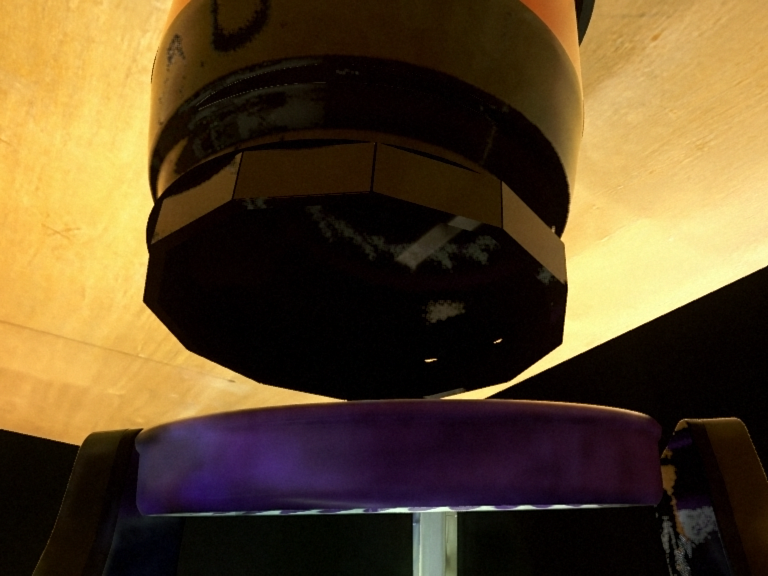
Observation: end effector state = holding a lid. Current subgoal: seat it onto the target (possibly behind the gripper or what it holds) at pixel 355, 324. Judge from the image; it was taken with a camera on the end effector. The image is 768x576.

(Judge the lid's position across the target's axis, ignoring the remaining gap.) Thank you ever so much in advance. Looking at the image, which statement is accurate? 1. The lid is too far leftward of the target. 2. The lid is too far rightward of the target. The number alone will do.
2

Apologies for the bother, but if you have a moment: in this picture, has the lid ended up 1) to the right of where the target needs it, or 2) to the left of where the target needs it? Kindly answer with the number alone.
1

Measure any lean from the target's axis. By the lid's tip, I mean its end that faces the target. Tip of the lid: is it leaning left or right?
Left.

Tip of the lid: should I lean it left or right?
Right.

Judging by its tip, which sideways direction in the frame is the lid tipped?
Left

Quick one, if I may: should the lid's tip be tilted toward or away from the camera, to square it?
Away

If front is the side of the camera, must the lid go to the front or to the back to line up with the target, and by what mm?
To the front, 1.9 mm.

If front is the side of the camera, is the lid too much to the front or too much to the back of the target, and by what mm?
Too much to the back, 1.9 mm.
